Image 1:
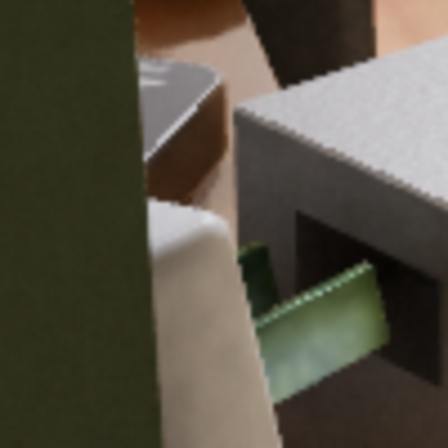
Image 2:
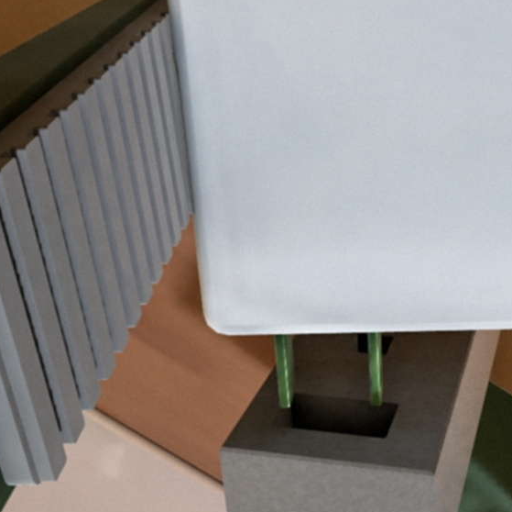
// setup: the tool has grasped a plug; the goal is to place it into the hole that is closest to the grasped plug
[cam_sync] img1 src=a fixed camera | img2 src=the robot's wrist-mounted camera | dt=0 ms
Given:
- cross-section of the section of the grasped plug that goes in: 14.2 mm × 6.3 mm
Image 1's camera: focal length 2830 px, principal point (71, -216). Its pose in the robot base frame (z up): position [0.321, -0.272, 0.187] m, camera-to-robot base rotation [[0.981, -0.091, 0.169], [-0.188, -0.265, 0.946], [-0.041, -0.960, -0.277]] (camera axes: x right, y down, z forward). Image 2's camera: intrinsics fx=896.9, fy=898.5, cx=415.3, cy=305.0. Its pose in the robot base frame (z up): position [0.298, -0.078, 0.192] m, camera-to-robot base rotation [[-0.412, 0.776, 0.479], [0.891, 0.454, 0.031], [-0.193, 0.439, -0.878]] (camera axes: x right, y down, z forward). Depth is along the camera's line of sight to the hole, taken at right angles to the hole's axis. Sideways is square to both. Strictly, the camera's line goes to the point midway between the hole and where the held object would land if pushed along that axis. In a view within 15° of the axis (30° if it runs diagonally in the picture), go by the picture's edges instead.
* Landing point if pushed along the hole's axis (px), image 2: (333, 422)

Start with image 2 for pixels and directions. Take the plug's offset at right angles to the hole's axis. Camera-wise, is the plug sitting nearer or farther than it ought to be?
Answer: nearer
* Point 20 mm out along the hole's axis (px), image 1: (165, 376)

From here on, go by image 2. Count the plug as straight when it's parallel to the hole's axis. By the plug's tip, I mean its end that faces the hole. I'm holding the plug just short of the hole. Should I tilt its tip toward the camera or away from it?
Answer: Away from the camera.

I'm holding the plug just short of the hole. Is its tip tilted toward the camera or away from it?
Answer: Toward the camera.
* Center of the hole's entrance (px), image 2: (336, 414)
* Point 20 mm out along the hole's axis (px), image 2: (329, 291)
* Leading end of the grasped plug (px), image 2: (332, 397)

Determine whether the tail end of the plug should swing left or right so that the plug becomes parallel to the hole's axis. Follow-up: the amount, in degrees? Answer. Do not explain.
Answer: 0 deg
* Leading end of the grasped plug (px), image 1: (322, 289)
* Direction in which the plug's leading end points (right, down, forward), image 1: [0.78, -0.28, 0.55]
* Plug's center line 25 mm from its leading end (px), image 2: (322, 228)
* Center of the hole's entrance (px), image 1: (366, 297)
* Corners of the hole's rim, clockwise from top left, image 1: (295, 209), (440, 281), (441, 389), (297, 312)
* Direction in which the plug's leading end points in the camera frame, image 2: [0.02, 0.93, 0.36]
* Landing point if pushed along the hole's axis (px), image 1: (364, 273)
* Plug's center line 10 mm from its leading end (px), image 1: (226, 339)

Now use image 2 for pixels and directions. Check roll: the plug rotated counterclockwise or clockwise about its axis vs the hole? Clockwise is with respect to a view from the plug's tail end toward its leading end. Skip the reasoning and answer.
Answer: Counterclockwise

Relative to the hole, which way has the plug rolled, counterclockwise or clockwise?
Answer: Counterclockwise
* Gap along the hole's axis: 4 mm
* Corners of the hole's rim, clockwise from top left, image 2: (290, 392), (399, 403), (385, 438), (270, 425)

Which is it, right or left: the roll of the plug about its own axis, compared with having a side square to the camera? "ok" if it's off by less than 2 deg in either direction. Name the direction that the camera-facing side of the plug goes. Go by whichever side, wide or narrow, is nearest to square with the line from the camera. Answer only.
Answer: Left
